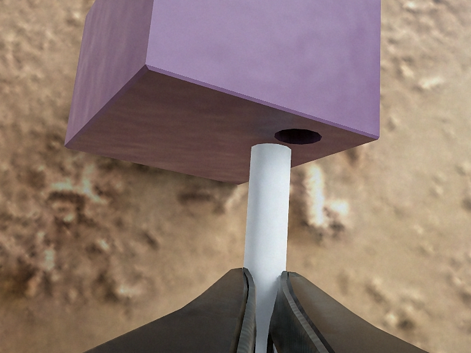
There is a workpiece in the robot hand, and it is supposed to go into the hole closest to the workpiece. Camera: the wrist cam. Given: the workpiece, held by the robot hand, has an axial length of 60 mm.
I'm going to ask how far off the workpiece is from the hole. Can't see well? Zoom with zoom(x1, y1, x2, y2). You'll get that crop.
zoom(150, 60, 400, 310)
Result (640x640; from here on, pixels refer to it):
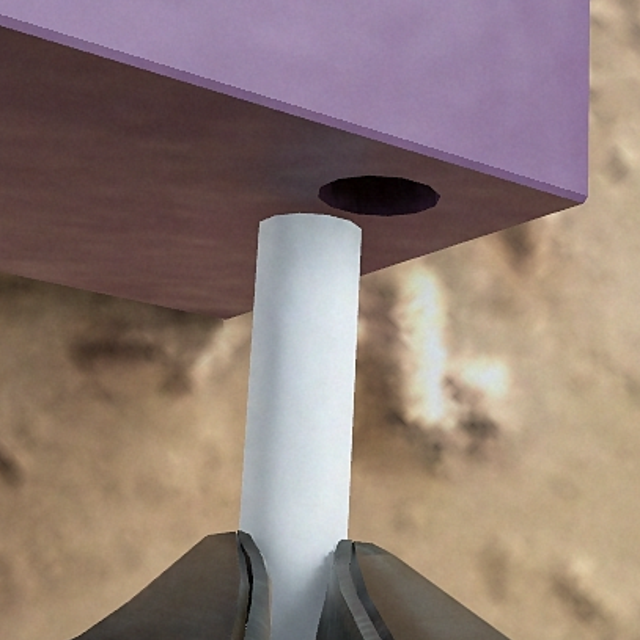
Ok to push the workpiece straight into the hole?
No. Move the workpiece 5.1 mm right. Then guide it straight in.
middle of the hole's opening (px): [378, 196]
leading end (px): [309, 229]
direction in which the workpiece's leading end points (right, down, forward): [0.07, -0.97, 0.25]
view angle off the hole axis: 70.8°
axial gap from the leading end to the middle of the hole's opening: 2.8 mm
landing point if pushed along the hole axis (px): [311, 194]
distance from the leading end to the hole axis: 5.1 mm
